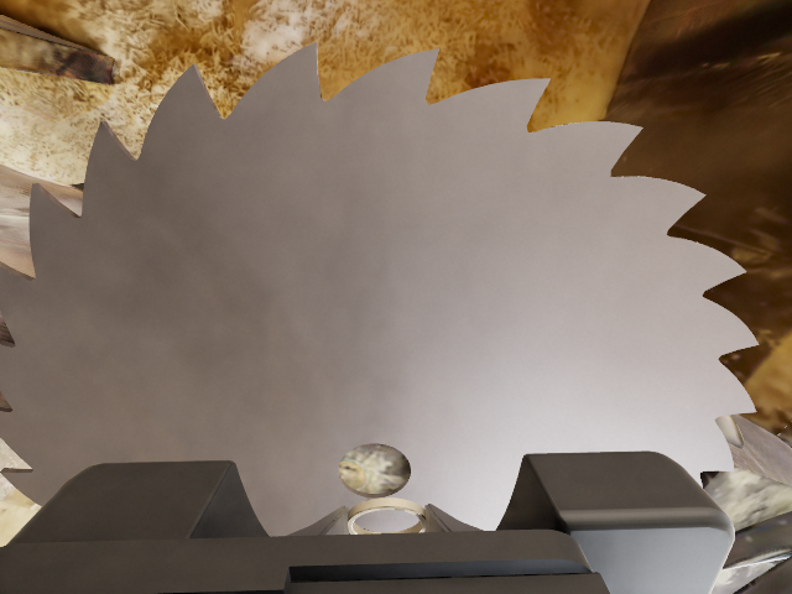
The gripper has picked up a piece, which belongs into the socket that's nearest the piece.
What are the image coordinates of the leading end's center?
(386, 517)
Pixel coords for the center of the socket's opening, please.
(374, 471)
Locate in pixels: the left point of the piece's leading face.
(346, 517)
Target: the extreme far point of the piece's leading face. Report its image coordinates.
(386, 534)
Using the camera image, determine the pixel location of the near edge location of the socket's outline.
(374, 443)
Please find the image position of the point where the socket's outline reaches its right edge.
(411, 471)
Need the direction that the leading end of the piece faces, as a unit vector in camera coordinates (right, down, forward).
[-0.03, -0.60, 0.80]
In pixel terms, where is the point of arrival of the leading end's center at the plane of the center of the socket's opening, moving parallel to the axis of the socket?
(386, 476)
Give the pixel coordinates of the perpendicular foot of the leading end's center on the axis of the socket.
(373, 512)
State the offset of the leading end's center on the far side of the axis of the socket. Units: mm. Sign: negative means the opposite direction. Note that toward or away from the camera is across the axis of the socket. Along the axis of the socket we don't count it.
+2
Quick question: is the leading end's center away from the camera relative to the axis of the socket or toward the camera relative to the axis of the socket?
away
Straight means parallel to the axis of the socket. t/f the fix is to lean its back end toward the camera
true
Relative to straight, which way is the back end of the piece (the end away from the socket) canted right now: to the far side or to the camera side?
Far side
